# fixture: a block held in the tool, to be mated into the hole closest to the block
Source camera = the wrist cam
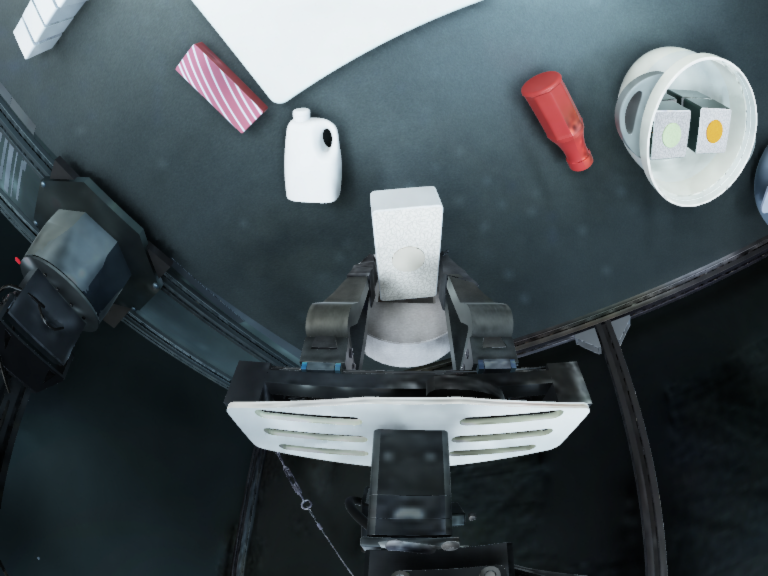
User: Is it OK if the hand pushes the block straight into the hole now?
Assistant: No. Turn the block 8° clockwise, as seen from its back end. Then guide it straight in.
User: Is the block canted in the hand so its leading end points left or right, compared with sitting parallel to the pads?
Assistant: Right
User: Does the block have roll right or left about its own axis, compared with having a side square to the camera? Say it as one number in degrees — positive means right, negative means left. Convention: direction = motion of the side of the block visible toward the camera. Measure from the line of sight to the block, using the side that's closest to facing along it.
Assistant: +7
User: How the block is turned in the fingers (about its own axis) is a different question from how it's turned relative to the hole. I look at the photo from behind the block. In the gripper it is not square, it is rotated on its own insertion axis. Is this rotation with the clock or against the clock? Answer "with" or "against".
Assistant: against
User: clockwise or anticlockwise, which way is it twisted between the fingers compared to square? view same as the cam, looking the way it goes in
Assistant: anticlockwise
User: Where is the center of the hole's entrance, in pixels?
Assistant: (405, 289)
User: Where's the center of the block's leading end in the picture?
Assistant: (406, 287)
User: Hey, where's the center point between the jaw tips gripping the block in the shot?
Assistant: (407, 261)
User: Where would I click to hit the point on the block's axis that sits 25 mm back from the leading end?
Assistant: (406, 260)
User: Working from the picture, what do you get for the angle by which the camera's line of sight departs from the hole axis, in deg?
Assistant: 42
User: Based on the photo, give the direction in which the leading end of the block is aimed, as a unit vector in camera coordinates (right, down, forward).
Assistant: [0.05, 0.68, 0.73]
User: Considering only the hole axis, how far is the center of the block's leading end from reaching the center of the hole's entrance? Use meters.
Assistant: 0.0018 m
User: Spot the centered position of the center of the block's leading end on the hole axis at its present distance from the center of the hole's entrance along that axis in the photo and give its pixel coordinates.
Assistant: (406, 288)
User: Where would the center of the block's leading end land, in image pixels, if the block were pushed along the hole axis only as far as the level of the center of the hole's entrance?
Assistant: (406, 289)
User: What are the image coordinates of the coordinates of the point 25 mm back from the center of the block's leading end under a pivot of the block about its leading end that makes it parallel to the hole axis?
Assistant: (407, 260)
